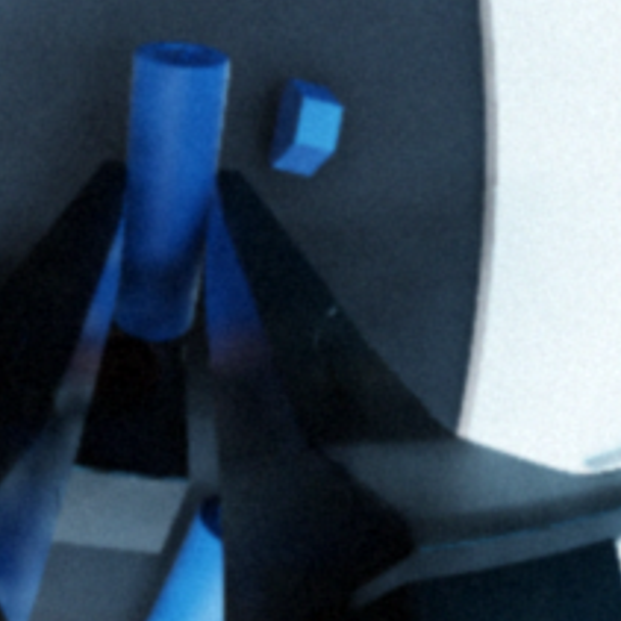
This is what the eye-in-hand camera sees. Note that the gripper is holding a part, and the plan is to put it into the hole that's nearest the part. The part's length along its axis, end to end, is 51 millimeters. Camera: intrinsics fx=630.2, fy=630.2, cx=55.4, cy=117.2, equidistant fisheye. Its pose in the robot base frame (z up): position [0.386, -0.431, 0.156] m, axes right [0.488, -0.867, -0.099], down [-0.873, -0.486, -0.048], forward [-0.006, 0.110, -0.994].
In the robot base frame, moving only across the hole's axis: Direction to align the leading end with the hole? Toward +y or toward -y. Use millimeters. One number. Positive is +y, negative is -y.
5.0
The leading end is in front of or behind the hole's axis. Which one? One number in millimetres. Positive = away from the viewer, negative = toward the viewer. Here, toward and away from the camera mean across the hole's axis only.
-4.8
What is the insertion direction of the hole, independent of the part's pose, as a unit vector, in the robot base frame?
[-0.86, -0.33, -0.38]
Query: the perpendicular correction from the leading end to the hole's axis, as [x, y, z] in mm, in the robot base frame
[0.2, 5.0, -4.8]
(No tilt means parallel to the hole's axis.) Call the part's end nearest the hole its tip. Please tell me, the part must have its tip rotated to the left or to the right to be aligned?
To the left.
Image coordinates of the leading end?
(152, 319)
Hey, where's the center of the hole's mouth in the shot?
(115, 365)
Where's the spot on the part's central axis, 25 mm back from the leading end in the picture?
(166, 201)
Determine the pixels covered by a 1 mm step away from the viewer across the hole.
3.2
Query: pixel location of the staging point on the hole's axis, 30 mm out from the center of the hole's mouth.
(139, 243)
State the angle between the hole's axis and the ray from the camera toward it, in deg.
48
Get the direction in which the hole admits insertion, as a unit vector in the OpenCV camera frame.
[-0.10, 0.93, 0.35]
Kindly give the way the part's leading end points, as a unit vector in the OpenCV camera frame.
[-0.02, 0.93, 0.37]
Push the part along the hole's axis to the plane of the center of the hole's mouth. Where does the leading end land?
(136, 385)
